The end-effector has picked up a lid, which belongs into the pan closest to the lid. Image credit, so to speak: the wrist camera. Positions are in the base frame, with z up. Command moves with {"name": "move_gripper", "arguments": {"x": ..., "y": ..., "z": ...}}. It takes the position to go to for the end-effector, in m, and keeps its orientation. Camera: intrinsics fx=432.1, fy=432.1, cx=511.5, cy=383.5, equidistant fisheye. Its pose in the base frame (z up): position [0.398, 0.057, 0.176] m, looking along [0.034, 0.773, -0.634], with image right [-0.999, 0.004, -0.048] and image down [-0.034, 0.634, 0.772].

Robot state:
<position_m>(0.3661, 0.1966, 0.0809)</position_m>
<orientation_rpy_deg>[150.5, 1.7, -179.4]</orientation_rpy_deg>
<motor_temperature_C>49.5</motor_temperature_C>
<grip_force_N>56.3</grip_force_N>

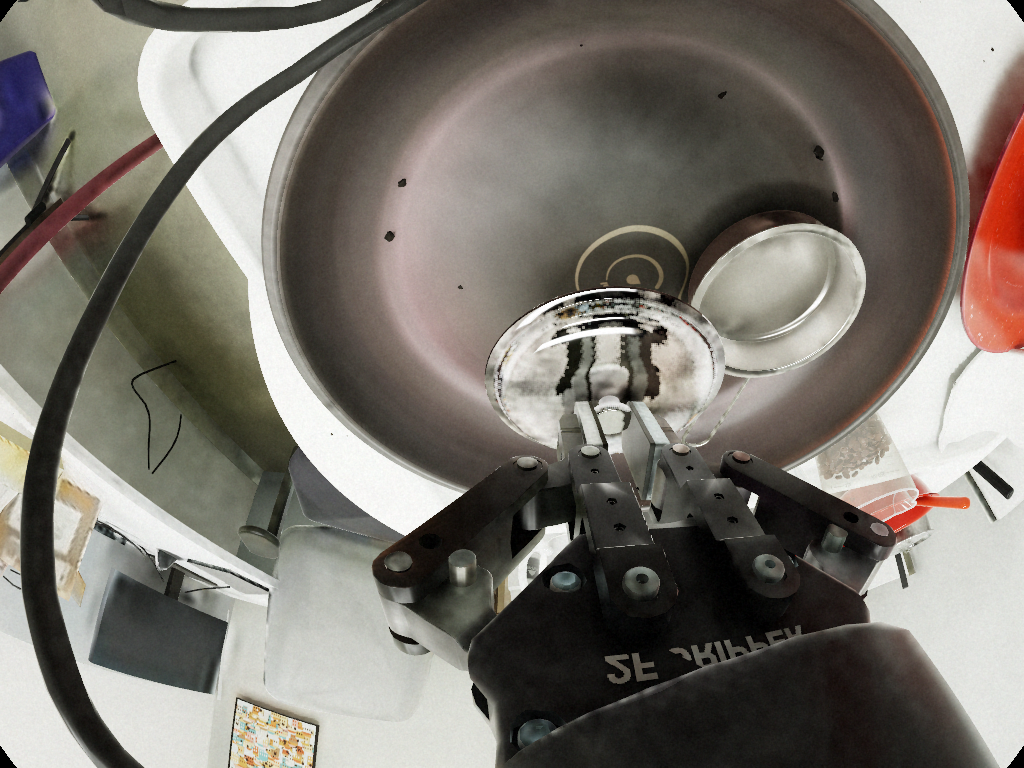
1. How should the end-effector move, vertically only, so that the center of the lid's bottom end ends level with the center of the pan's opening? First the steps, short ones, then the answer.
Now at (0.3661, 0.1966, 0.0809)
Move by (0.0000, 0.0000, -0.0060)
x: 0.3661 + 0.0000 = 0.3661
y: 0.1966 + 0.0000 = 0.1966
z: 0.0809 - 0.0060 = 0.0749
=> {"name": "move_gripper", "arguments": {"x": 0.3661, "y": 0.1966, "z": 0.0749}}

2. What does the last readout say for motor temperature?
49.5 C
